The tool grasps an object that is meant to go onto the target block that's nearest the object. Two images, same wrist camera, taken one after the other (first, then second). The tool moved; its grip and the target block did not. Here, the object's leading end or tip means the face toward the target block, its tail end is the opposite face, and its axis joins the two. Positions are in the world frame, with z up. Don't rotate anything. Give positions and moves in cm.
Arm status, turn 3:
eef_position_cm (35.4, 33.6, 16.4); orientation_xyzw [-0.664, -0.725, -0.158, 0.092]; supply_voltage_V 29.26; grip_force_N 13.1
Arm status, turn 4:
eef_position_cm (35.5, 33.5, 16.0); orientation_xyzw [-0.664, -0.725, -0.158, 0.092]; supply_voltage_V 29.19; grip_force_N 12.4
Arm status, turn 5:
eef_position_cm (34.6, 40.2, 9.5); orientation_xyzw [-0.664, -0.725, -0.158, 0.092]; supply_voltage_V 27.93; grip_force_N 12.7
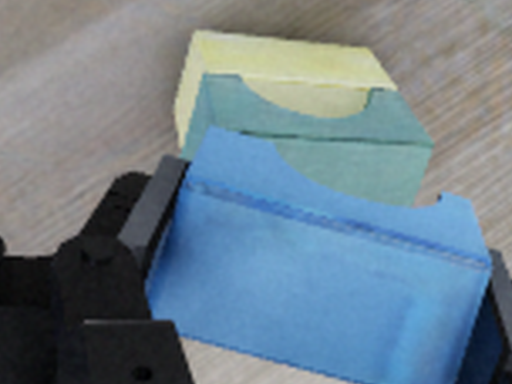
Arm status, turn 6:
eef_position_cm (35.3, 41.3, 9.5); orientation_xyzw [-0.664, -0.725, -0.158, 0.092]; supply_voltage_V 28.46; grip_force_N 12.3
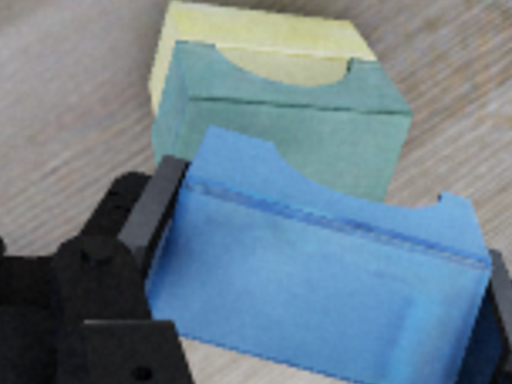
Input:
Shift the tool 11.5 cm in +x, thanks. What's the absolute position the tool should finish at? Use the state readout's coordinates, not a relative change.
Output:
(46.8, 41.3, 9.5)

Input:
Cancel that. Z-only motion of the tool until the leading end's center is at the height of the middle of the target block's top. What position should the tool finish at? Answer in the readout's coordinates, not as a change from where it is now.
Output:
(35.3, 41.3, 6.8)

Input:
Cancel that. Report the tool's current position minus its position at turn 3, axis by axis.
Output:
(-0.1, 7.7, -6.9)

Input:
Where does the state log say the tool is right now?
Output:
(35.3, 41.3, 9.5)
